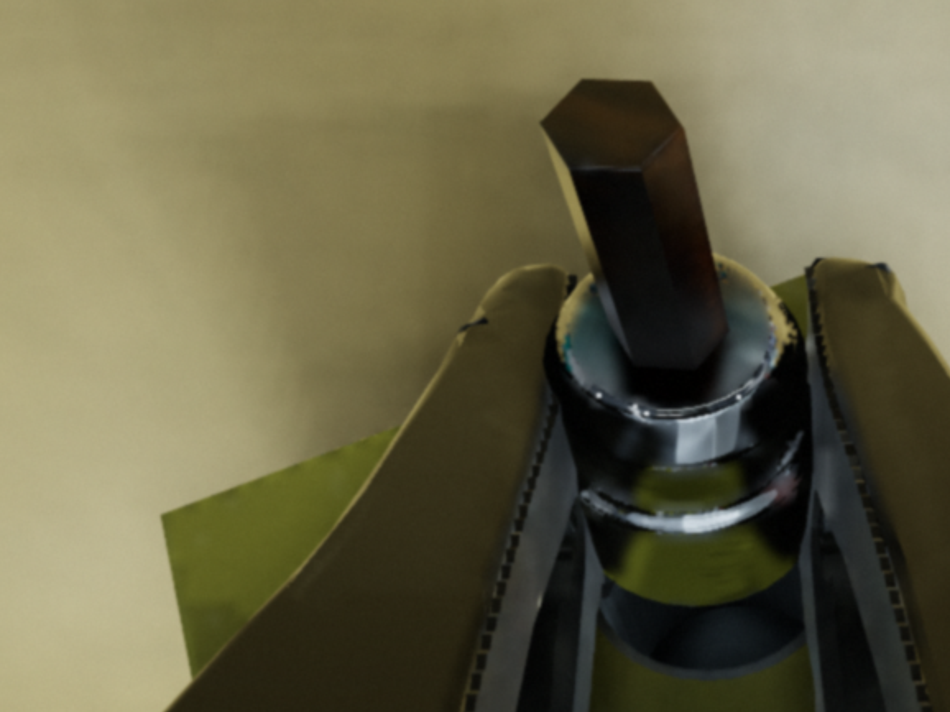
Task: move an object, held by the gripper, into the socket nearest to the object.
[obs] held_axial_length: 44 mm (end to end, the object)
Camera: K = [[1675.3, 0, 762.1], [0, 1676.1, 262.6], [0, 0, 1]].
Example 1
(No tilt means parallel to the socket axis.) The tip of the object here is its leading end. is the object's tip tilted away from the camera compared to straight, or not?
yes

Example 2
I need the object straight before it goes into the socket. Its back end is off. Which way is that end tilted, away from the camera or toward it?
Toward the camera.

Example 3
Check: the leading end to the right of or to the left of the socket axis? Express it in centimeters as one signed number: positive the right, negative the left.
0.02

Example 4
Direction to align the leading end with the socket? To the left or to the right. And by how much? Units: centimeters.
Left, 0.02 cm

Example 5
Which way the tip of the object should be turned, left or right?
It should be turned to the right.

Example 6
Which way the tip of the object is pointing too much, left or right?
It points too much to the left.

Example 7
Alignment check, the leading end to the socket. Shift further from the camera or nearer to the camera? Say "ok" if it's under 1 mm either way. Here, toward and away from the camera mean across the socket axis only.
ok
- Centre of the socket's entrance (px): [707, 563]
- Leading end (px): [693, 502]
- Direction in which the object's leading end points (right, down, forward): [0.03, 0.49, 0.87]
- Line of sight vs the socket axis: 24 degrees
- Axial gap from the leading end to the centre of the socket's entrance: 1.00 cm
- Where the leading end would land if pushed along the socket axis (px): [711, 563]
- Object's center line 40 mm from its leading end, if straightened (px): [582, 123]
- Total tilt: 5 degrees
